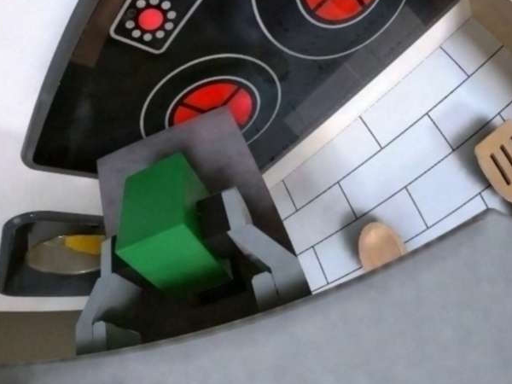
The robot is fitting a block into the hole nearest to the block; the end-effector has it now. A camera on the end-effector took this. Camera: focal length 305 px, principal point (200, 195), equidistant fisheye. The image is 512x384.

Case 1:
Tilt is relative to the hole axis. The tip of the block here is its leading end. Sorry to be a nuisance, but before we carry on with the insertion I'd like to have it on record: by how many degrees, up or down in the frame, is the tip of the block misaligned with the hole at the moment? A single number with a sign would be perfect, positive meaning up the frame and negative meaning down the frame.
-18°
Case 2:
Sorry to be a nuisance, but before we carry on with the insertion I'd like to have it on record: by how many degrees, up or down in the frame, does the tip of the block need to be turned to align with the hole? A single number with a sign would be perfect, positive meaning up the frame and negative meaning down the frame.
+18°
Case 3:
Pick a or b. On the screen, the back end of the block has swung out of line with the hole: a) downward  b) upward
b
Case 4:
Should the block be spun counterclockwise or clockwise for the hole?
Counterclockwise
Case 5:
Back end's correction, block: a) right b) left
a
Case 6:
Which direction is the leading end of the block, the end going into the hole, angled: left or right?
right
